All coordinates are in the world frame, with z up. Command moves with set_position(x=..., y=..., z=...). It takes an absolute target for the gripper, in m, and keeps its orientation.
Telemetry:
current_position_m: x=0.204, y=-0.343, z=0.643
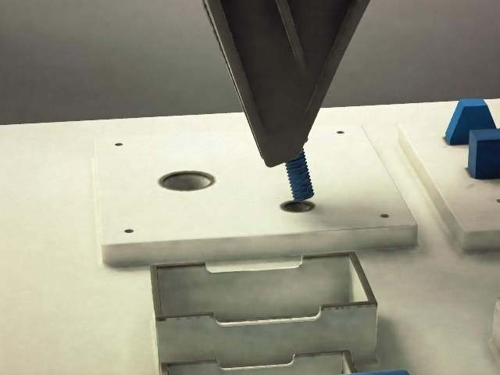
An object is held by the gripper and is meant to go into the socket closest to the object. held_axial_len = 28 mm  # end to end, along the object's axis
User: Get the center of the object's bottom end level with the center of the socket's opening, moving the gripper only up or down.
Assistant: set_position(x=0.204, y=-0.343, z=0.640)
